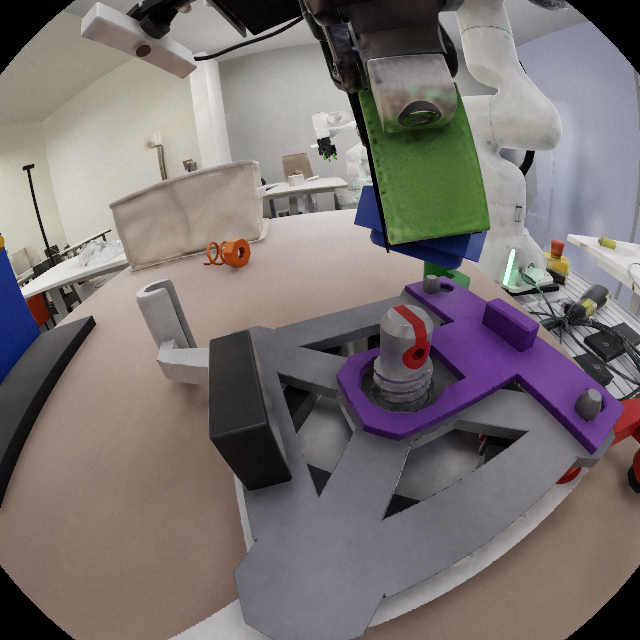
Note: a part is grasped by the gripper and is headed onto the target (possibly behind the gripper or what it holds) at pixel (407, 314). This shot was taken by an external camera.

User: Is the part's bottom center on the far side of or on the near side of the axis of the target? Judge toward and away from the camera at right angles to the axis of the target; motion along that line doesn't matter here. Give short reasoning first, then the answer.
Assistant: Bottom at [414, 255], target at [407, 314]
Gap along the axis ≈ 15.4 mm
Pushed straight on, it lands at [412, 301]
Its miss has a component of 13.2 px to the far side
Scale that way ≈ 1.63 px/mm
Offset = 13.2 / 1.63 = 8.1 mm
Answer: far side
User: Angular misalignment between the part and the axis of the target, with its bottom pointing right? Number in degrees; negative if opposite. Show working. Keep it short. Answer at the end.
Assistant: Bottom at [414, 255]
10 mm back along its center line: [423, 222]
If it were straight, that would be at [414, 221]
The difference has a component of 8.8 px right
At about 3.47 px/mm, that's 8.8 / 3.47 = 2.5 mm
Its rear end leans asin(2.5 / 10) = 14° that way, so its bottom points left
Answer: -14
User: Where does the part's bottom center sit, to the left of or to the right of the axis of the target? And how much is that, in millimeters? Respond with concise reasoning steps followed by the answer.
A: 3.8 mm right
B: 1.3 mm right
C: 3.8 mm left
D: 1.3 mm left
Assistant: Bottom at [414, 255], target at [407, 314]
Gap along the axis ≈ 15.4 mm
Pushed straight on, it lands at [412, 301]
Its miss has a component of 4.2 px right
Scale that way ≈ 3.24 px/mm
Offset = 4.2 / 3.24 = 1.3 mm
Answer: B
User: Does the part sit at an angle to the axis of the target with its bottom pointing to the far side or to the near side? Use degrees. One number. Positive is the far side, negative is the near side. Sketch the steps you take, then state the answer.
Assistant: If it were straight, the part would be seen about 71° from end-on
It's seen about 87° from end-on
Its rear end leans 87 - 71 = 16° to the far side, so its bottom points to the near side
Answer: -16
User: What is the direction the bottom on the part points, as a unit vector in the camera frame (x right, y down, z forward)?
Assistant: [-0.22, 0.91, 0.36]
